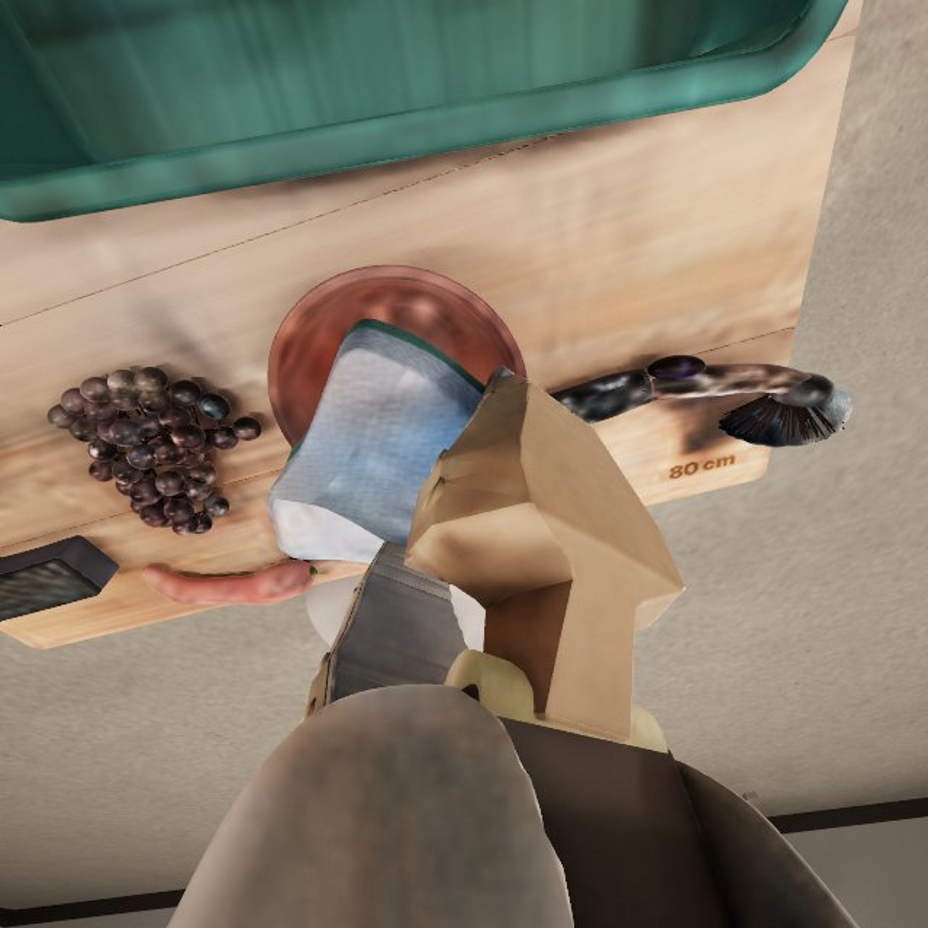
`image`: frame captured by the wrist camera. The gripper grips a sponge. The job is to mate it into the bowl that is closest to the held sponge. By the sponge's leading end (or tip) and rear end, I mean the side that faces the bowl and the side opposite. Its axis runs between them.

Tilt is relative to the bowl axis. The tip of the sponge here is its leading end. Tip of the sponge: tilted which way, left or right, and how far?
2° to the left

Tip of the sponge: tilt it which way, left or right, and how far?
2° to the right

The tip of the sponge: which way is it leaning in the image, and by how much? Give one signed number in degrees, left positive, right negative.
2°

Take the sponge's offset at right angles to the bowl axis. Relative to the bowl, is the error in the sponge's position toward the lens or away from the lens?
Toward the lens

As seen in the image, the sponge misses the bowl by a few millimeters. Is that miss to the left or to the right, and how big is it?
To the right, 27.9 mm

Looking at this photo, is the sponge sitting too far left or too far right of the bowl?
It's sitting too far right.
